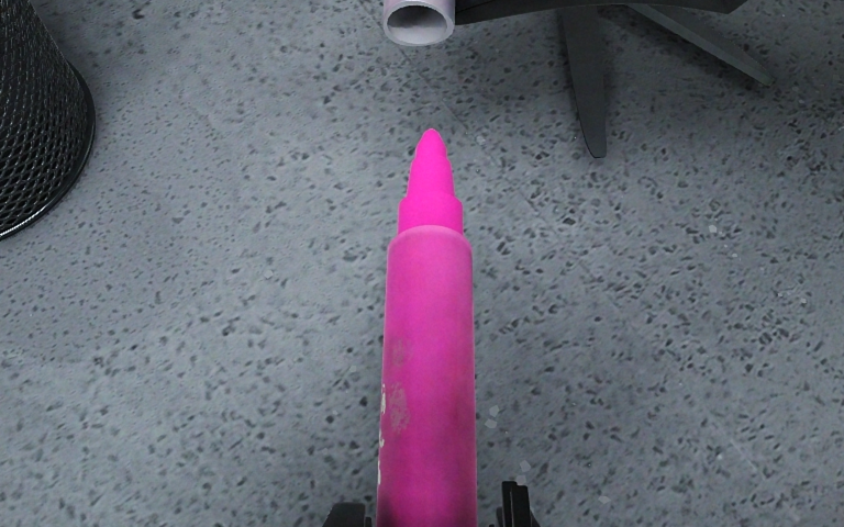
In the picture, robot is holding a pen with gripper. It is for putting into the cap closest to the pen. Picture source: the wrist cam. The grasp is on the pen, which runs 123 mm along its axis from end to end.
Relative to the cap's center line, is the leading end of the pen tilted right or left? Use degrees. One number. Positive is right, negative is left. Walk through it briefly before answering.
Leading end at (431, 130)
50 mm back along its center line: (428, 381)
If it were straight, that would be at (421, 389)
The difference has a component of 6.2 px right
At about 6.08 px/mm, that's 6.2 / 6.08 = 1.0 mm
Its back end leans asin(1.0 / 50) = 1° that way, so its leading end points left
Answer: -1

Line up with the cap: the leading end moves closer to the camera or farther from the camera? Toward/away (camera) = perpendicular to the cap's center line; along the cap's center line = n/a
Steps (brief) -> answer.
Leading end at (431, 130), cap at (417, 25)
Gap along the axis ≈ 28.3 mm
Pushed straight in, it lands at (436, 9)
Its miss has a component of 16.3 px closer to the camera
Scale that way ≈ 3.17 px/mm
Offset = 16.3 / 3.17 = 5.1 mm
Answer: farther

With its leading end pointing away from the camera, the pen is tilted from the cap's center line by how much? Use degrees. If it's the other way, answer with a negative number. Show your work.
Leading end at (431, 130)
50 mm back along its center line: (428, 381)
If it were straight, that would be at (421, 389)
The difference has a component of 6.7 px closer to the camera
At about 1.47 px/mm, that's 6.7 / 1.47 = 4.6 mm
Its back end leans asin(4.6 / 50) = 5° that way, so its leading end points farther from the camera
Answer: 5

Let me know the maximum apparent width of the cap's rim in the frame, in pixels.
60 px

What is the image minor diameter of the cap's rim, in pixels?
39 px

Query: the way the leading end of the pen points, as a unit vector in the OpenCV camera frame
[0.01, -0.89, 0.46]

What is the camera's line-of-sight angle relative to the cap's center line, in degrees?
52°
